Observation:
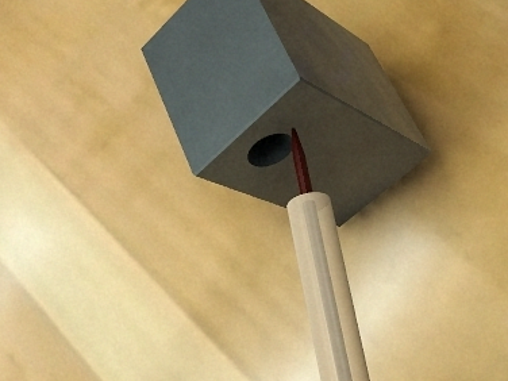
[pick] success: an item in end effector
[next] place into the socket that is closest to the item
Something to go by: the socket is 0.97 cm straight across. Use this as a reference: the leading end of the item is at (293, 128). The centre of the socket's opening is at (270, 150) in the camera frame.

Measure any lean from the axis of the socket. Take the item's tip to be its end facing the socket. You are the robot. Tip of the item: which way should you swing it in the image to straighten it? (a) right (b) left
b
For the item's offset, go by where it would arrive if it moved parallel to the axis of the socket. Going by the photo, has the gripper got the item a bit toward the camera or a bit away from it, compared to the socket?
A bit toward the camera, 5.0 mm.
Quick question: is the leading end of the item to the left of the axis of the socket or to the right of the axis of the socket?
right
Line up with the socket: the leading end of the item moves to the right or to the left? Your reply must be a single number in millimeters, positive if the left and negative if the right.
5.7
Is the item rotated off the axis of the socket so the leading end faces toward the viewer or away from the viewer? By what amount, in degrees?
toward, 3 degrees
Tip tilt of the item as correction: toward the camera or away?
As correction, the tip should be tilted 3° away from the camera.
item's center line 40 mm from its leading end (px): (334, 327)
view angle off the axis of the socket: 55 degrees
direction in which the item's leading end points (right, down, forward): [-0.19, -0.90, 0.39]
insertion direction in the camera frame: [-0.38, -0.81, 0.45]
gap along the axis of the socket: 1.3 mm
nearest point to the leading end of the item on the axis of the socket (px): (273, 155)
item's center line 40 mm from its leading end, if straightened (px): (381, 305)
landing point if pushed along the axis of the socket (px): (290, 123)
